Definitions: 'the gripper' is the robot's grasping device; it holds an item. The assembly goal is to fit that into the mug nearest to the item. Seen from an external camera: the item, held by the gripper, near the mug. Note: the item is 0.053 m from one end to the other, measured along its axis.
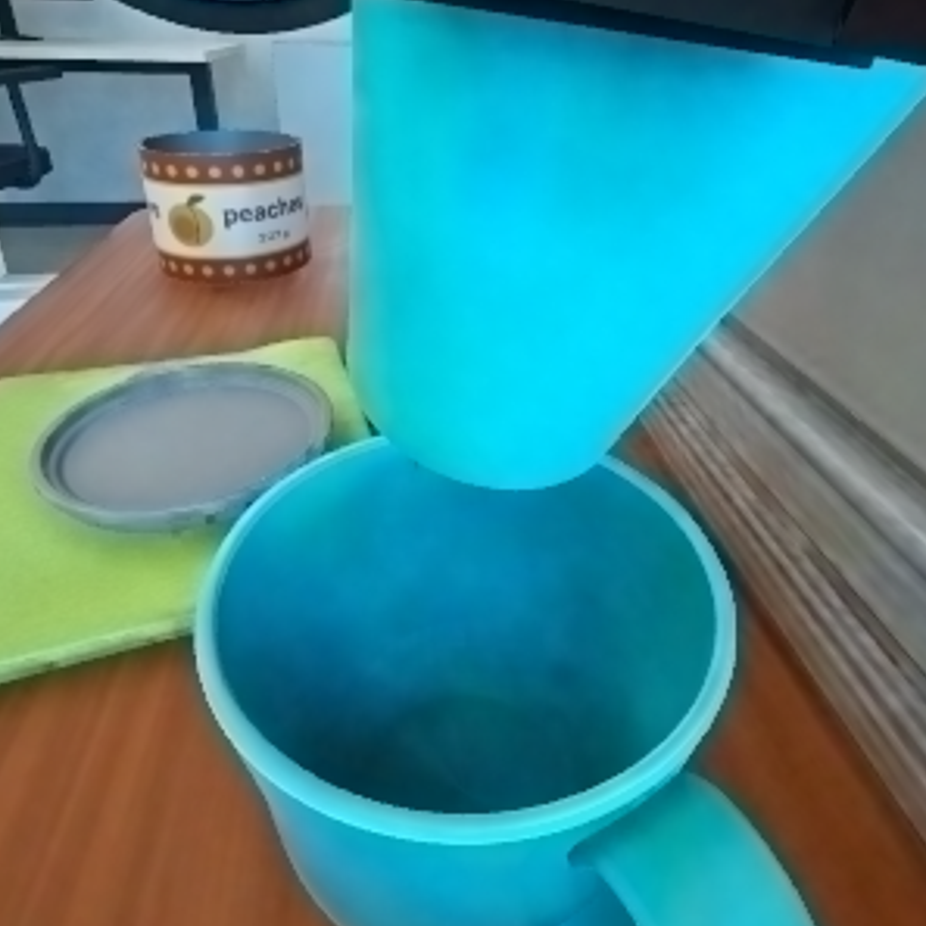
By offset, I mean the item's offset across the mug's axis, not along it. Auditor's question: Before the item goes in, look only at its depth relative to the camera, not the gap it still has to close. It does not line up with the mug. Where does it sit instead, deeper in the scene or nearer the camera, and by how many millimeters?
Deeper in the scene, 5.7 mm
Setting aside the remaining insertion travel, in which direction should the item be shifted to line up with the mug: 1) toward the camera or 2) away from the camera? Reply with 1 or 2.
1
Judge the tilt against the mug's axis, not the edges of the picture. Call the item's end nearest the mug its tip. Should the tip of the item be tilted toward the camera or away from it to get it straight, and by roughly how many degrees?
Toward the camera, 17°
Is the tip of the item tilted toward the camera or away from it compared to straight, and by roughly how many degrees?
Away from the camera, 17°
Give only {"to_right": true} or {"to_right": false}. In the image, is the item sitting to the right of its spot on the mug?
{"to_right": true}
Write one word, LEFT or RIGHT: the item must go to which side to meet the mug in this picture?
LEFT
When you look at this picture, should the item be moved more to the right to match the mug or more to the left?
left
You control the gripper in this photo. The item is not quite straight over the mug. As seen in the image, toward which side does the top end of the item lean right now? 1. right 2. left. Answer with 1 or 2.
1
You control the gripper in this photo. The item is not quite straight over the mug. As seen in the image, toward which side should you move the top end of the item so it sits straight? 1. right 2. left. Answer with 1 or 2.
2
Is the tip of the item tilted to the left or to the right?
The tip is tilted to the left.
